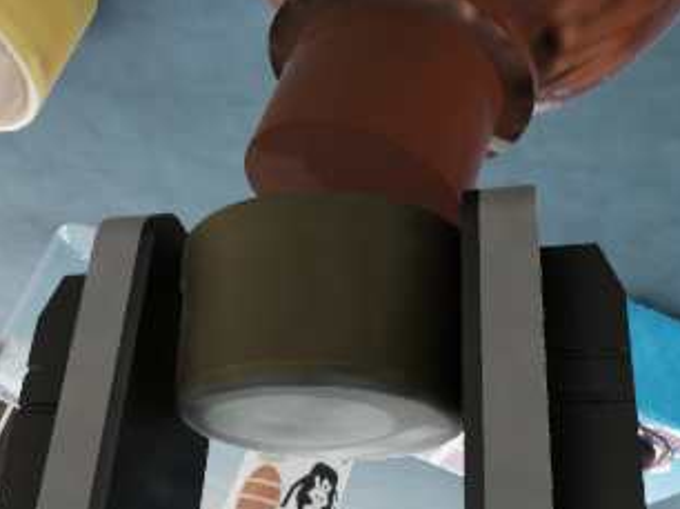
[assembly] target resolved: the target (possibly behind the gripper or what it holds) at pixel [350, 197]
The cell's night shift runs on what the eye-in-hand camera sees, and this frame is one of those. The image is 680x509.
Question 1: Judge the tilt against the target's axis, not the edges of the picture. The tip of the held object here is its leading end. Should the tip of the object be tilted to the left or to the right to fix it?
The tip should be tilted to the right.
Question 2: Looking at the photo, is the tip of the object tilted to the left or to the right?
To the left.
